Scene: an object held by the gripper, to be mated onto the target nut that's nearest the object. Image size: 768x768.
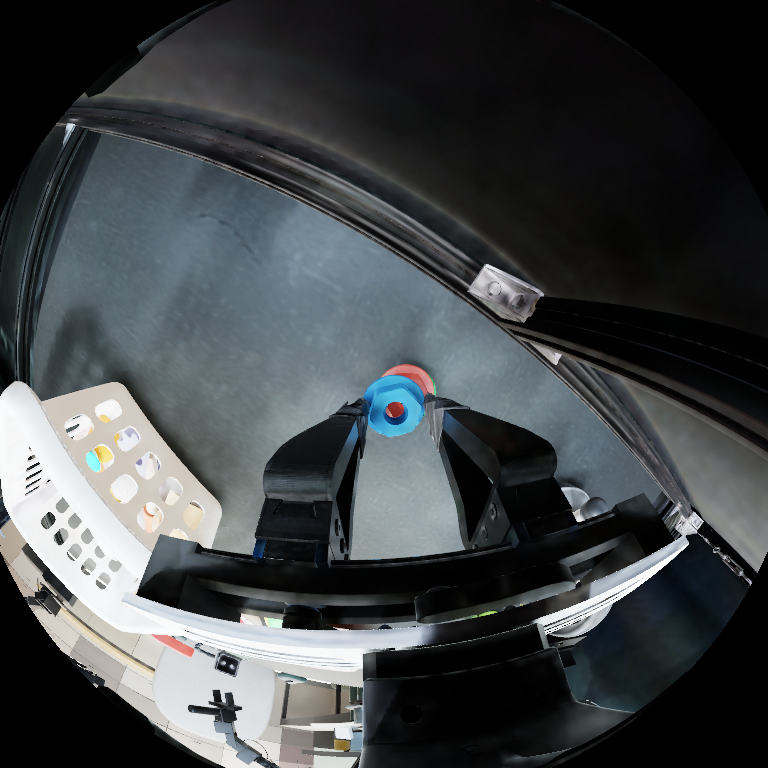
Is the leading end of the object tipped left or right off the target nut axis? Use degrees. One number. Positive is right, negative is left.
-1.4

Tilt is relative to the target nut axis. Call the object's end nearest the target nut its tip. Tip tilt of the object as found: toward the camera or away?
As found, the tip is tilted 4.0° away from the camera.
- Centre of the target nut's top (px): (407, 399)
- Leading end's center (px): (393, 405)
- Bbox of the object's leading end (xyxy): [361, 374, 424, 434]
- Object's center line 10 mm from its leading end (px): (395, 411)
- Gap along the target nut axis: 3 mm
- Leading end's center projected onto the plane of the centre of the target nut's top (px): (393, 403)
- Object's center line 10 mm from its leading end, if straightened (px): (395, 413)
